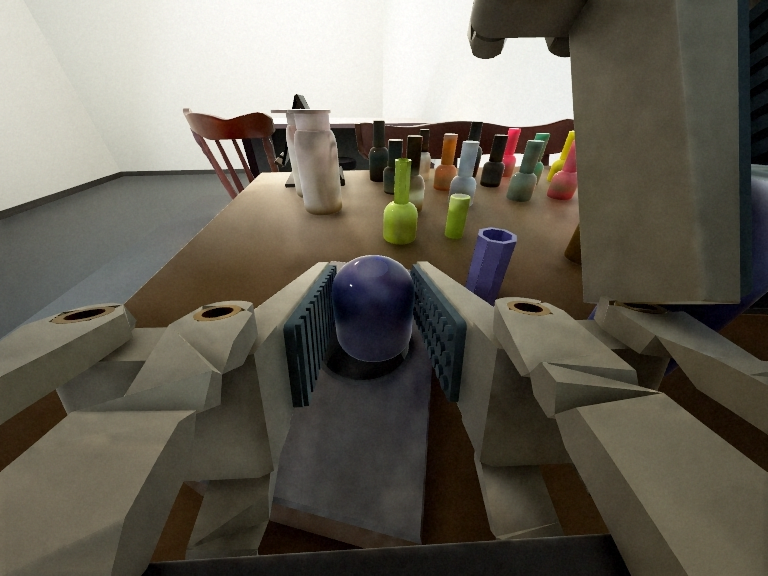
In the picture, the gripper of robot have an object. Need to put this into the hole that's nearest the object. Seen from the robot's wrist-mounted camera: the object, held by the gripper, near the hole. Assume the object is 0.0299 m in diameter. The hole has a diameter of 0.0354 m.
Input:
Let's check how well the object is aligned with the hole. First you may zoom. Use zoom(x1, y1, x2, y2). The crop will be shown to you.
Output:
zoom(290, 250, 470, 430)
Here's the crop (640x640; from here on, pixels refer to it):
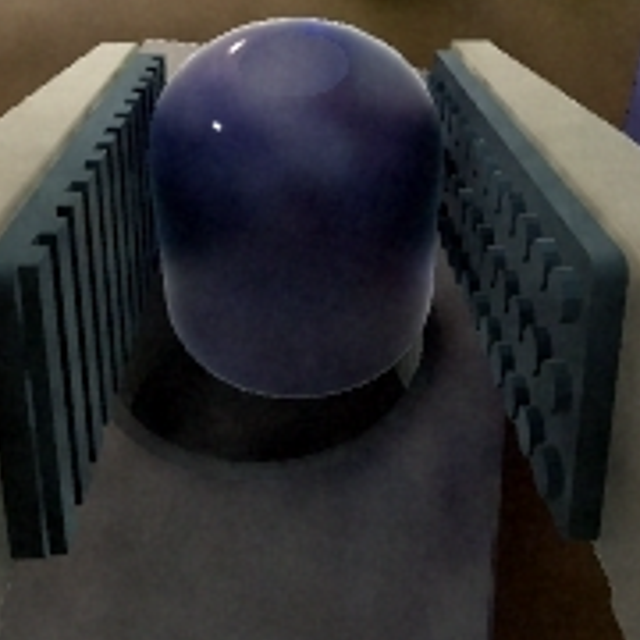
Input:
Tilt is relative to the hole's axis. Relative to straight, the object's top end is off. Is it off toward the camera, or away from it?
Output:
toward
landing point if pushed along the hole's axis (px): [300, 298]
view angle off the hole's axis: 41.9°
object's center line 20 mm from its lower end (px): [296, 164]
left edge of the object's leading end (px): [170, 299]
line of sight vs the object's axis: 39.6°
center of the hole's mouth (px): [265, 322]
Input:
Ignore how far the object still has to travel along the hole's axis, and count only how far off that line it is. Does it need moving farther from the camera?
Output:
No.
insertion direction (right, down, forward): [-0.01, 0.80, 0.59]
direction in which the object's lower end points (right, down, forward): [-0.01, 0.76, 0.65]
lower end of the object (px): [300, 293]
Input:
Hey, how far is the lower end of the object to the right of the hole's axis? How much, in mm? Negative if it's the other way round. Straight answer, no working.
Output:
4
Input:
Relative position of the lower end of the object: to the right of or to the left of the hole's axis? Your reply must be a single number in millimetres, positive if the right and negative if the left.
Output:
4
